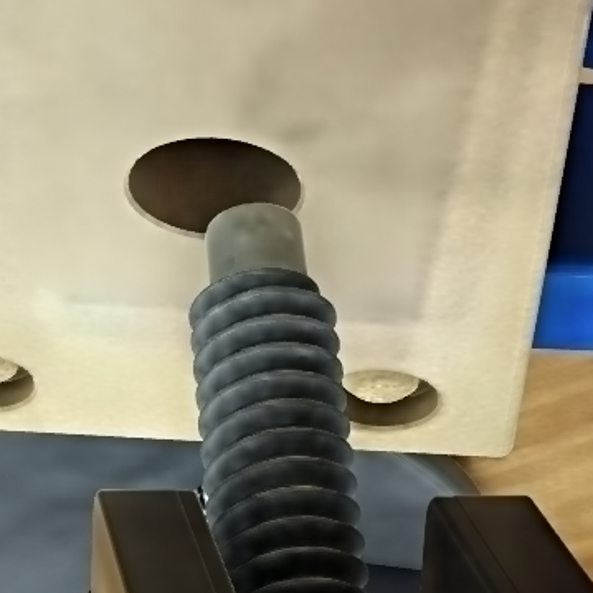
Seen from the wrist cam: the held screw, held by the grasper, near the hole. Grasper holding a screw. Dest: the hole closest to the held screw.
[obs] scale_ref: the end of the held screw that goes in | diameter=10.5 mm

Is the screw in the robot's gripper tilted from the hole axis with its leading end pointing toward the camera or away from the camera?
Away

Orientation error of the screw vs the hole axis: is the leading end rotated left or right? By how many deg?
Left, 8°

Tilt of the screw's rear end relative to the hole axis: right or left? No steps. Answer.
Right

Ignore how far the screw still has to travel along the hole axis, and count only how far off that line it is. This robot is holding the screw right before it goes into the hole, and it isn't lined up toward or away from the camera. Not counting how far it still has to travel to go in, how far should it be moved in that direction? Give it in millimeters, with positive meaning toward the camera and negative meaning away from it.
-7.2 mm

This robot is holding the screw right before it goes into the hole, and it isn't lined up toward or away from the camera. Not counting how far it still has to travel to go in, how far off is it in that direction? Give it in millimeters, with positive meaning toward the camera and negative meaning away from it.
+7.2 mm

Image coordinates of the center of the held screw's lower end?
(252, 227)

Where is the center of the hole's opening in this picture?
(214, 190)

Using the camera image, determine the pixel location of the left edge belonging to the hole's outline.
(127, 184)

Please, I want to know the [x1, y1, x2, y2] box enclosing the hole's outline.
[128, 139, 300, 237]

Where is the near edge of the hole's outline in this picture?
(217, 139)

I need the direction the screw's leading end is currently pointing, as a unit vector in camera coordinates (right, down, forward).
[-0.02, -0.85, 0.53]

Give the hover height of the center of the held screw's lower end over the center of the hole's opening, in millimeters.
8.2 mm

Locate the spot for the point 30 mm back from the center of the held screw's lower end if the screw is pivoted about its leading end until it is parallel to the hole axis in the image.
(227, 575)

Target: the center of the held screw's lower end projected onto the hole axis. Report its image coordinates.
(207, 274)

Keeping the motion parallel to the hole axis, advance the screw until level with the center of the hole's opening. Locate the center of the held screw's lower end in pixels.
(258, 141)

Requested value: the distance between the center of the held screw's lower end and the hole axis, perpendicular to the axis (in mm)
7.9 mm
